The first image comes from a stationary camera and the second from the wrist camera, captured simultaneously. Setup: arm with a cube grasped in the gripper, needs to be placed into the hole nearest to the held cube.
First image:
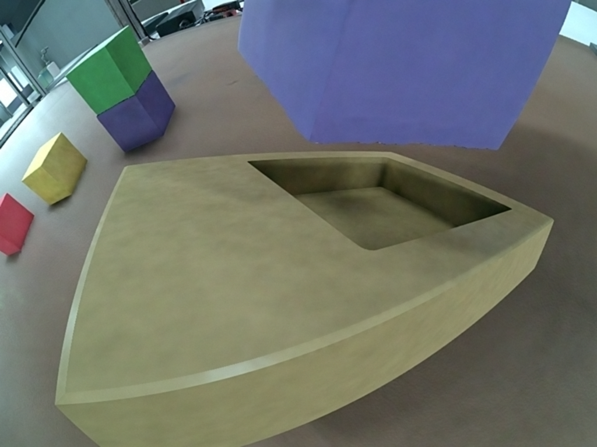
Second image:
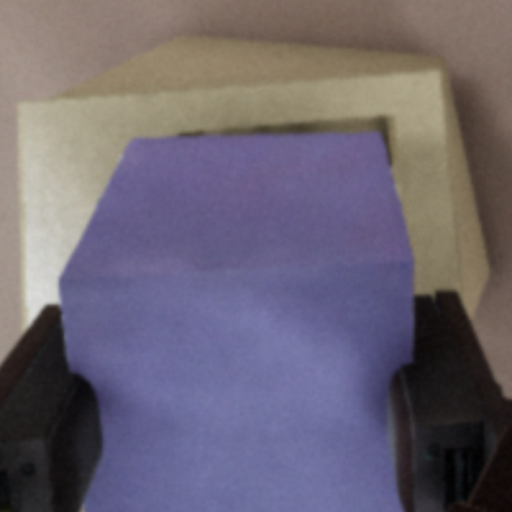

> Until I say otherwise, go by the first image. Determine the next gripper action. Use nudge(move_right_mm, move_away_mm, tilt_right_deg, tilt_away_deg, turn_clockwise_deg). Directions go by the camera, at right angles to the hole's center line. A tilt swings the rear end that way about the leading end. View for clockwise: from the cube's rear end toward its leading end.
nudge(7.8, 3.5, -13, 19, -3)
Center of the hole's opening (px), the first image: [381, 180]
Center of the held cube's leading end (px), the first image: [366, 88]
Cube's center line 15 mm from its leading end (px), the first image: [382, 38]
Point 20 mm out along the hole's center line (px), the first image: [391, 114]
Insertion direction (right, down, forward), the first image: [-0.07, 0.90, 0.43]
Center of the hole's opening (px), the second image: [291, 234]
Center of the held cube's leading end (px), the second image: [260, 240]
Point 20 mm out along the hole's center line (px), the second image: [293, 244]
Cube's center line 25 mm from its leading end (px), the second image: [255, 301]
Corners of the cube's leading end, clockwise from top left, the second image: [129, 135], [382, 129], [379, 335], [146, 345]
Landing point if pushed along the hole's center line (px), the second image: [262, 227]
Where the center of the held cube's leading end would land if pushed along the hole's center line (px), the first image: [355, 179]
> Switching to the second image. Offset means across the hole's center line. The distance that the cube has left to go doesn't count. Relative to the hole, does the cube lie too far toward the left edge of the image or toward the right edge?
It lies too far toward the left edge.
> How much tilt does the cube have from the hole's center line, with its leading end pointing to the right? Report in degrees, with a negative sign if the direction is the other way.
1.2
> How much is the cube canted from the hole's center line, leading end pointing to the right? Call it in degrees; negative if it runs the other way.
1.2
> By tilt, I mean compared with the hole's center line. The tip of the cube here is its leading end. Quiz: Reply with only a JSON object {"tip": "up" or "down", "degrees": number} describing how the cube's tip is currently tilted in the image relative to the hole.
{"tip": "up", "degrees": 22.9}
